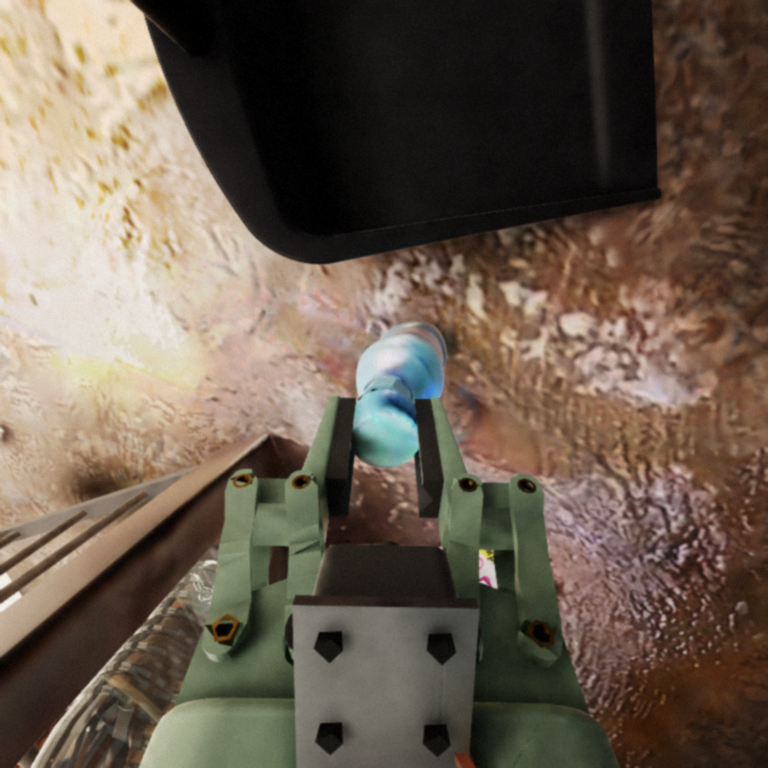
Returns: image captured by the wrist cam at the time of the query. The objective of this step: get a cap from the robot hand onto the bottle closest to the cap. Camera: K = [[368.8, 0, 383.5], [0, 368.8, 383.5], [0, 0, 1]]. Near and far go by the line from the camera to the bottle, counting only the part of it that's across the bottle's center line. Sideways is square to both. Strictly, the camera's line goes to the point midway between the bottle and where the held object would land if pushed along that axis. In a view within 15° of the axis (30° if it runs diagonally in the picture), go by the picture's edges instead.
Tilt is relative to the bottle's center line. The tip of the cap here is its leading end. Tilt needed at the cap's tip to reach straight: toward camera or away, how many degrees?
Away, 10°
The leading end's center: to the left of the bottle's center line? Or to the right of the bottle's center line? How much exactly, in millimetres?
right, 3 mm
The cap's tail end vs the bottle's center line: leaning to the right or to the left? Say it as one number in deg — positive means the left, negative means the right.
-14
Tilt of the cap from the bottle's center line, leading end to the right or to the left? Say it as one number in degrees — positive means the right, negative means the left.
-14
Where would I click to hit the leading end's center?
(385, 416)
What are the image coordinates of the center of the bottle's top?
(382, 410)
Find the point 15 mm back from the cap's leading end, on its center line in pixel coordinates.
(385, 436)
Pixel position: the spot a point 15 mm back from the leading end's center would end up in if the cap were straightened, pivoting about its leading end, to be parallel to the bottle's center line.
(379, 428)
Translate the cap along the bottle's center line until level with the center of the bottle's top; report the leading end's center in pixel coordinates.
(387, 411)
